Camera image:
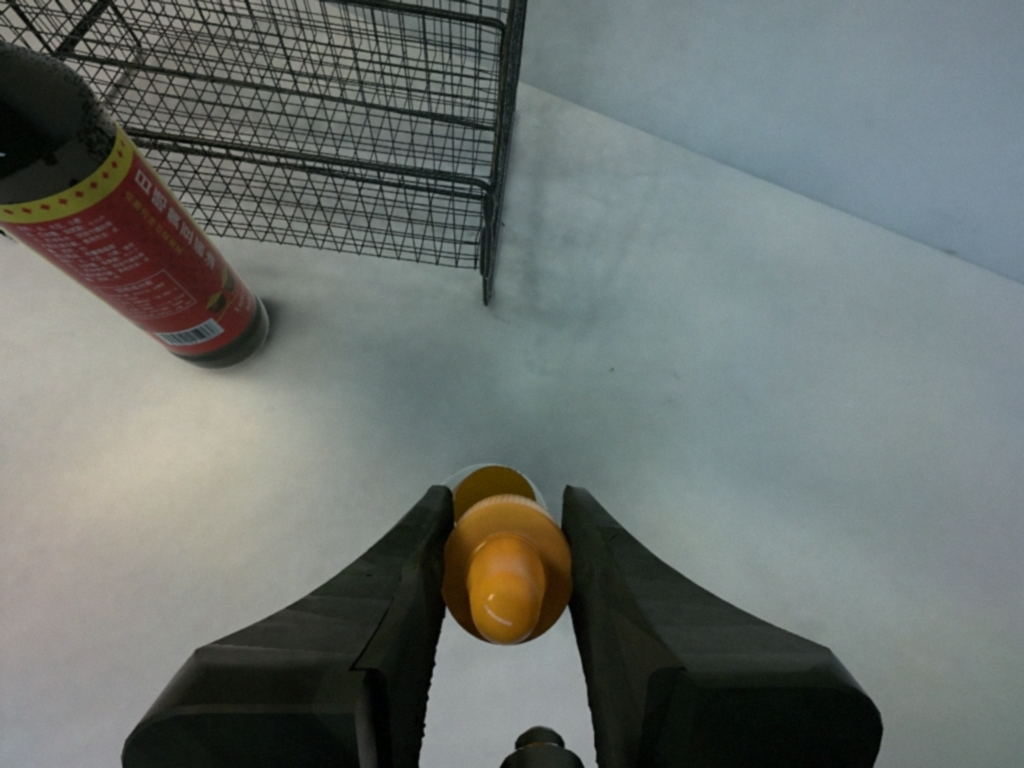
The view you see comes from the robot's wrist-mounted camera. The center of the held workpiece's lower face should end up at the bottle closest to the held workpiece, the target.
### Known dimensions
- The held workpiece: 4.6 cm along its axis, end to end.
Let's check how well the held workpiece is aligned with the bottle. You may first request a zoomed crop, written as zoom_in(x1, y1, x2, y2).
zoom_in(330, 430, 640, 740)
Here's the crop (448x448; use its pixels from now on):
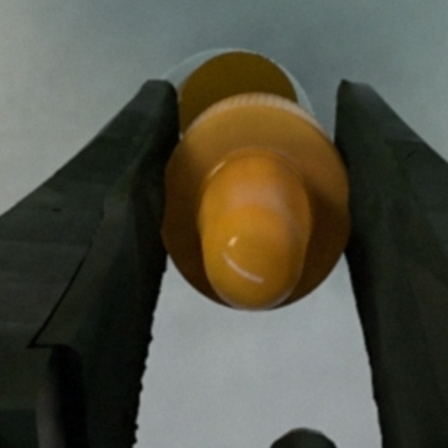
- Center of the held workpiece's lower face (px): x=256, y=180
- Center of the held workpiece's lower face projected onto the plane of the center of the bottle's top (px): x=251, y=182

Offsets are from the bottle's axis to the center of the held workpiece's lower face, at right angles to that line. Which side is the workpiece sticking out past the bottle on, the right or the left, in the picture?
right

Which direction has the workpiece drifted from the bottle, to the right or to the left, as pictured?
It has drifted to the right.
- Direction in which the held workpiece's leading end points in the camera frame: [0.00, 0.17, 0.99]
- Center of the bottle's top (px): x=239, y=111

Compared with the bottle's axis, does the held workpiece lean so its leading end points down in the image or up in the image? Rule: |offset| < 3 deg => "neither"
Up

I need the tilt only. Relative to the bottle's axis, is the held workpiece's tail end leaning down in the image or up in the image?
Down
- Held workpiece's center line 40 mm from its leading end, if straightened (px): x=281, y=172

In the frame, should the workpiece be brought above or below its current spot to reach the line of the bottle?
Above

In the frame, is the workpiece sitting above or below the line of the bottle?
Below
